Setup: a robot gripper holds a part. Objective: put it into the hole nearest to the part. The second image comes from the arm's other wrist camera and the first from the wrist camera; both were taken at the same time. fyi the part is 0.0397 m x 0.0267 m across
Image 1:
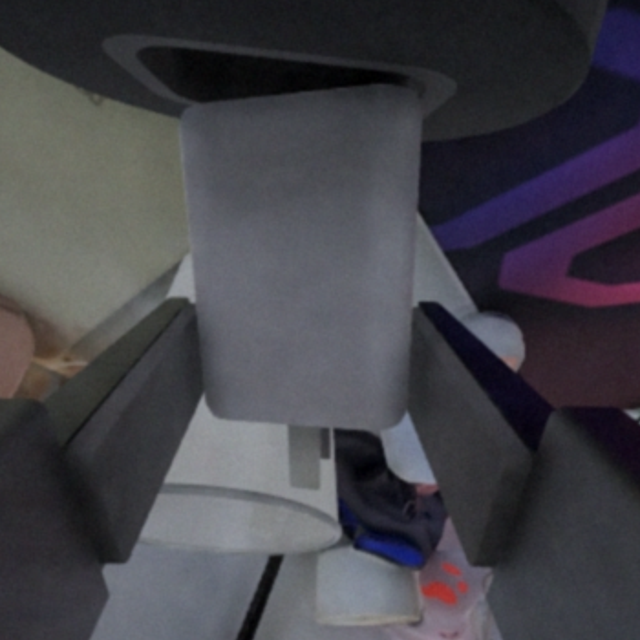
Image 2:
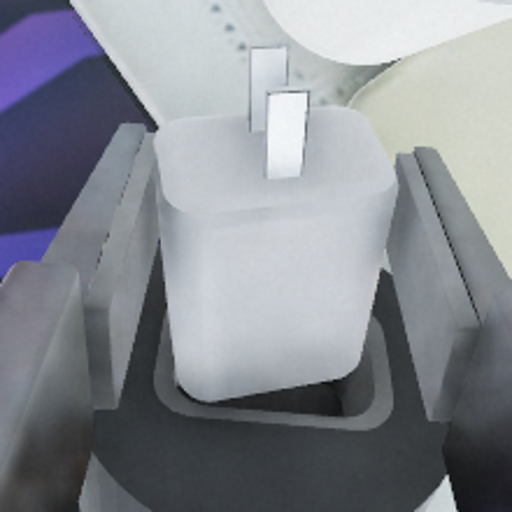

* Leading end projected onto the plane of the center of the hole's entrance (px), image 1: [305, 93]
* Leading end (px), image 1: [304, 114]
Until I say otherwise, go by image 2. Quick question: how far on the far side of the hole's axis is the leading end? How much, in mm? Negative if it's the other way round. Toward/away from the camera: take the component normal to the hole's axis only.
-1.0
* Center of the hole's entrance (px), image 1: [286, 92]
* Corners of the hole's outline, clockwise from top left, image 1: [115, 39], [441, 77], [394, 125], [182, 102]
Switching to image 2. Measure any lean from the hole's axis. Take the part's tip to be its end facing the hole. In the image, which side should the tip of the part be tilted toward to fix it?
Left
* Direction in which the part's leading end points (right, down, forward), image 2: [-0.08, 0.70, 0.71]
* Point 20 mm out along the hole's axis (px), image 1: [279, 215]
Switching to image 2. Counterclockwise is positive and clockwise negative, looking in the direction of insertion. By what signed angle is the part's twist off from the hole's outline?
+13°
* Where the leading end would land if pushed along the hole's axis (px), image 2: [262, 353]
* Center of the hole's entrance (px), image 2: [277, 353]
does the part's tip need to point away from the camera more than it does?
no
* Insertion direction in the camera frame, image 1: [0.09, -0.93, -0.35]
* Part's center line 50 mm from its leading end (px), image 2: [273, 169]
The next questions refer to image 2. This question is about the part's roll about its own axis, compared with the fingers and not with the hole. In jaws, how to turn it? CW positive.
+13°
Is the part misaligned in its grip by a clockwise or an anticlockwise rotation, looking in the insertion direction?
Anticlockwise
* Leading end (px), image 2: [264, 344]
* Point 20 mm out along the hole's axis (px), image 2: [292, 291]
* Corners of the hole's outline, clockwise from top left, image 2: [185, 293], [365, 313], [379, 420], [169, 402]
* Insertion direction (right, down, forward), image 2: [-0.19, 0.75, 0.64]
